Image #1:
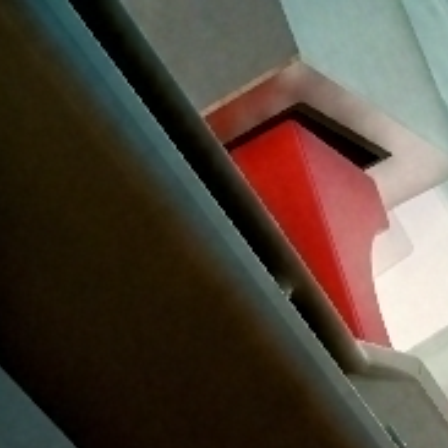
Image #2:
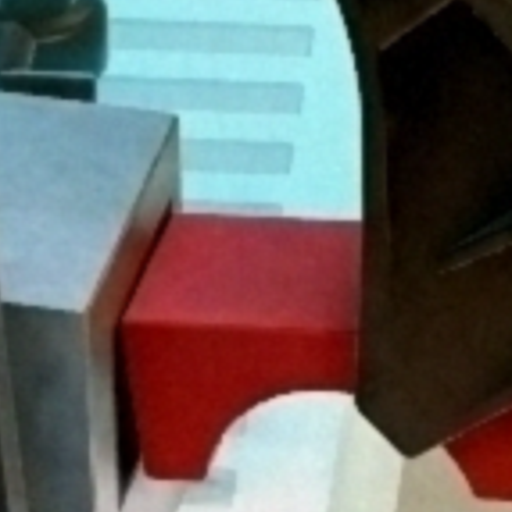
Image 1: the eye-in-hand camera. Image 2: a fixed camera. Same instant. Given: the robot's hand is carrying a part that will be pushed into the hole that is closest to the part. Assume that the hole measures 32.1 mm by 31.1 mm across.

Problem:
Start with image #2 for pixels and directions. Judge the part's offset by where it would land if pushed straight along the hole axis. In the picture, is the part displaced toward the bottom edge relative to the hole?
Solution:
No
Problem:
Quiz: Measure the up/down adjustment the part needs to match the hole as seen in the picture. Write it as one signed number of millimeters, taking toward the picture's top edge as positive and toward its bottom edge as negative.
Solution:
-1.7 mm
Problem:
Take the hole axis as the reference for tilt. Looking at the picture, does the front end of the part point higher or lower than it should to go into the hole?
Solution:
lower
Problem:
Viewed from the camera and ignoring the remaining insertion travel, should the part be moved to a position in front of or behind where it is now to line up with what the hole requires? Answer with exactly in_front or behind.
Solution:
behind
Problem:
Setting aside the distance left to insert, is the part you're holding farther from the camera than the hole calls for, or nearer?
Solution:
Nearer
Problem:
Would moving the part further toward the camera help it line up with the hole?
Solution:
No
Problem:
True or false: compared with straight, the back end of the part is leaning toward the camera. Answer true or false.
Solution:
true
